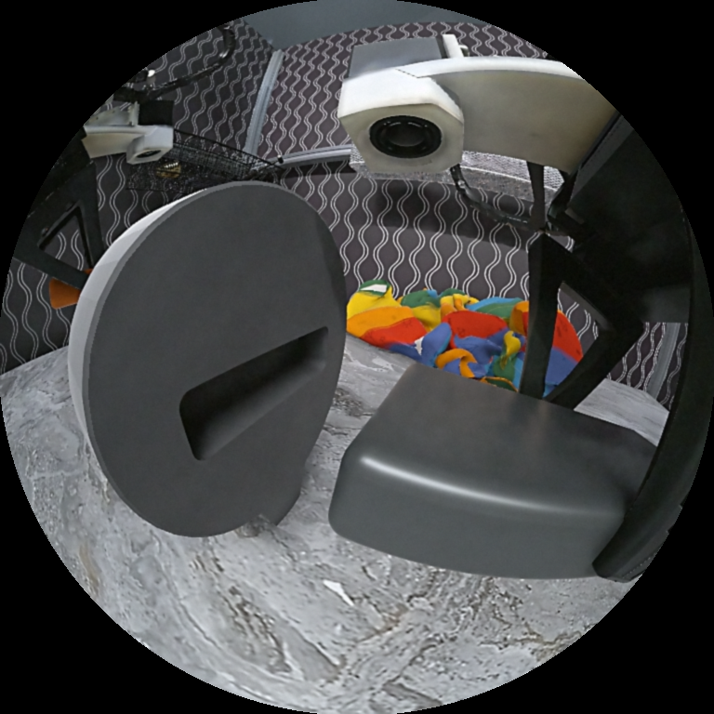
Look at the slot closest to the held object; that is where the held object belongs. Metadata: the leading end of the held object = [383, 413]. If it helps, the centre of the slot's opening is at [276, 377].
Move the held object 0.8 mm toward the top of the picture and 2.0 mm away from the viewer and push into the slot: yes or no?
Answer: No. Swing the held object's rear end 3 degrees toward the top of the picture, pivoting on its leading end. Twist it 10 degrees anticlockwise, as seen from its rear end. Then make that move, and slide it straight in.

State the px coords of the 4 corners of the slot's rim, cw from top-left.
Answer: [175, 397], [329, 324], [326, 368], [197, 466]

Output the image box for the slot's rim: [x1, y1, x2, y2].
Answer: [175, 324, 329, 466]

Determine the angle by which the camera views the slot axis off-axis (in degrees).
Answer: 56

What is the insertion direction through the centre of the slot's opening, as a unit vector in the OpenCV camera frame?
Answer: [-0.93, -0.22, 0.29]

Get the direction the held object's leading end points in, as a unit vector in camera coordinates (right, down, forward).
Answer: [-0.92, -0.28, 0.28]

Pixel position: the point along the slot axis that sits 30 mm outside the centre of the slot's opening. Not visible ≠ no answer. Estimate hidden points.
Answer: [368, 406]

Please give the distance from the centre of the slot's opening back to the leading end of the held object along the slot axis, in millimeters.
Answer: 34.7

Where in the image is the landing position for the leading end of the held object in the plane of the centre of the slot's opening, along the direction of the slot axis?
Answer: [272, 379]

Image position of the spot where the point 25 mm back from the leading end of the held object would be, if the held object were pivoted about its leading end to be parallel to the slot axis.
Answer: [478, 437]
